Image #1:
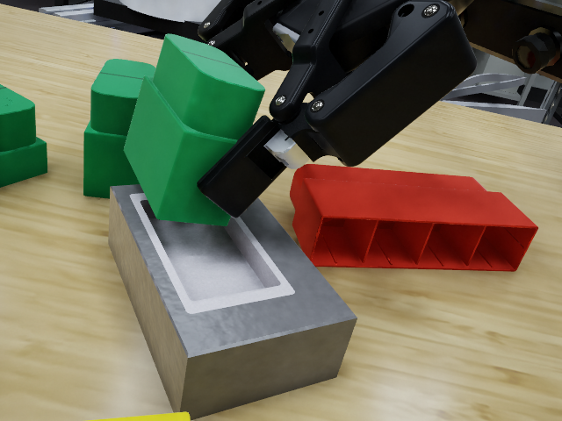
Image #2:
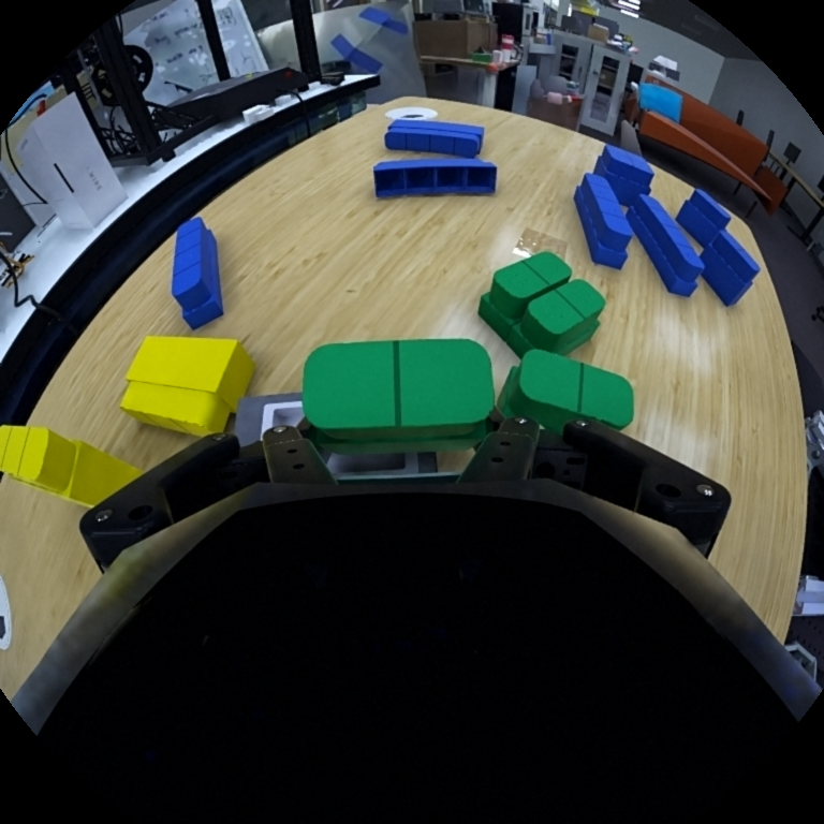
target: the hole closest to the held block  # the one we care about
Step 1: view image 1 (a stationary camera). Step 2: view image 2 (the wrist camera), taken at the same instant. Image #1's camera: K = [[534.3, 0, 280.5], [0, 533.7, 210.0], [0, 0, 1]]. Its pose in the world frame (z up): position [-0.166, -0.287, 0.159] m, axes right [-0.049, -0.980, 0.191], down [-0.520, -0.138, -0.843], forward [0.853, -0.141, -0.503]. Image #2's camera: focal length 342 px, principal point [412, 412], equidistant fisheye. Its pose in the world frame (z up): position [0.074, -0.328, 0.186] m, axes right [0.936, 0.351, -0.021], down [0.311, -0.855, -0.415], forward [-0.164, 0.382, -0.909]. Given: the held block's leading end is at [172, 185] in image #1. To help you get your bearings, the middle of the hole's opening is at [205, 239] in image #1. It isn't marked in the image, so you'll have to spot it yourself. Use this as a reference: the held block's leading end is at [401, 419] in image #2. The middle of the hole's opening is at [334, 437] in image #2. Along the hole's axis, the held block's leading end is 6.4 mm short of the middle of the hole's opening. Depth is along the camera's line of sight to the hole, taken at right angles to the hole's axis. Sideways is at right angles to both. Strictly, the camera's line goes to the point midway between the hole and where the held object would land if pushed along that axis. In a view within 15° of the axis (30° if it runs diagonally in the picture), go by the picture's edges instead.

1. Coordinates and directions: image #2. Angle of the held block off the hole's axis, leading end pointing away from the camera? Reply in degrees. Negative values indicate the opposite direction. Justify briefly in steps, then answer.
Leading end at [401, 419]
50 mm back along its center line: [398, 389]
If it were straight, that would be at [394, 361]
The difference has a component of 25.7 px closer to the camera
At about 2.6 px/mm, that's 25.7 / 2.6 = 9.9 mm
Its upper end leans asin(9.9 / 50) = 11° that way, so its leading end points farther from the camera
Final answer: 11
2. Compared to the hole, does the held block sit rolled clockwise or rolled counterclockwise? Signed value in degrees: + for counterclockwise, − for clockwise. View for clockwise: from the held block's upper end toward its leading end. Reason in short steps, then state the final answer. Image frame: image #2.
Across its leading end, its midline runs from [336, 422] to [468, 417]
Matched to the hole, that would run from [336, 424] to [468, 415]
So it's rolled about 2° clockwise
Final answer: -2
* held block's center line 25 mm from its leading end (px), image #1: [188, 134]
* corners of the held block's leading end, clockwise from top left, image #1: [122, 149], [184, 159], [228, 226], [156, 219]
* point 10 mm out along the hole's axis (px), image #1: [208, 219]
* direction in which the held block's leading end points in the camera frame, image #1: [-0.36, 0.85, 0.39]
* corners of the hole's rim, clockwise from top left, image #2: [273, 408], [401, 398], [405, 469], [268, 475]
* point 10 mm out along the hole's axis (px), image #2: [329, 429]
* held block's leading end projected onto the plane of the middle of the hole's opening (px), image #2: [402, 425]
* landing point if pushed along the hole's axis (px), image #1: [171, 197]
